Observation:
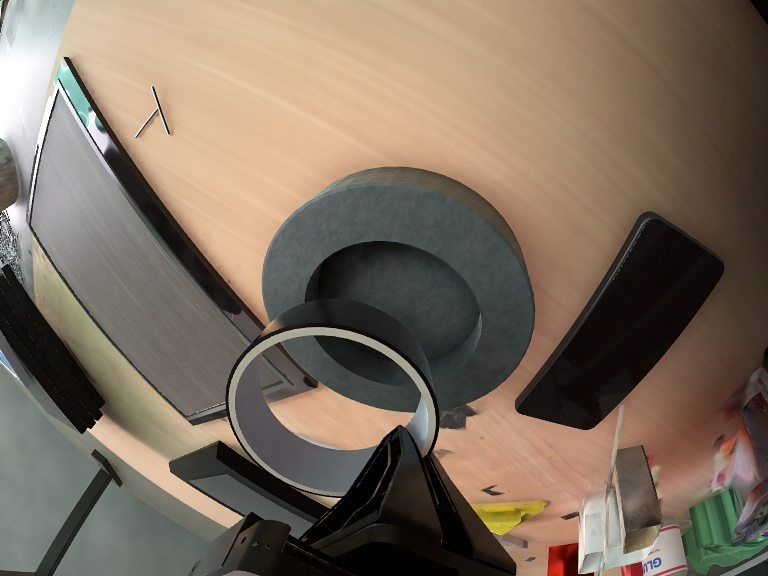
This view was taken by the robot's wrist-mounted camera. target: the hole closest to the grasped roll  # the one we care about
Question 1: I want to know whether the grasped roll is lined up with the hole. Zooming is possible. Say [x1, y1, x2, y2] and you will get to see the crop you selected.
[180, 160, 540, 520]
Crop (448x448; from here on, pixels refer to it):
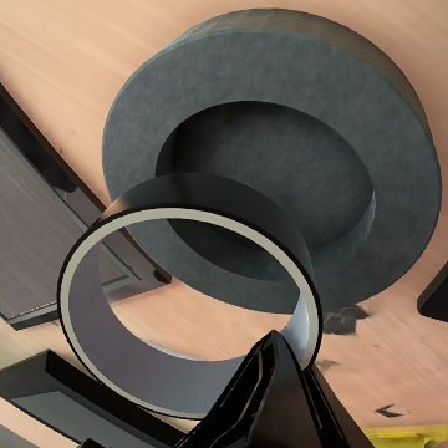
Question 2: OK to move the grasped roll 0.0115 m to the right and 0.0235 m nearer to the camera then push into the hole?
No. Swing the grasped roll's tail end 5 deg to the left and 21 deg further from the camera, pivoting on its leading end. Then make that move, and push it straight in.
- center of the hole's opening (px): [260, 205]
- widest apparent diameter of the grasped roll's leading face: 227 px
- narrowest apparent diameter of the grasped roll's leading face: 192 px
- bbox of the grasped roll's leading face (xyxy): [88, 172, 312, 368]
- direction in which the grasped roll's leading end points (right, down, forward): [0.02, -0.24, 0.97]
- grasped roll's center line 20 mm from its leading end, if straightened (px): [179, 325]
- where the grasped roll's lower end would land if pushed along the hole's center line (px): [217, 234]
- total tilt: 22 deg
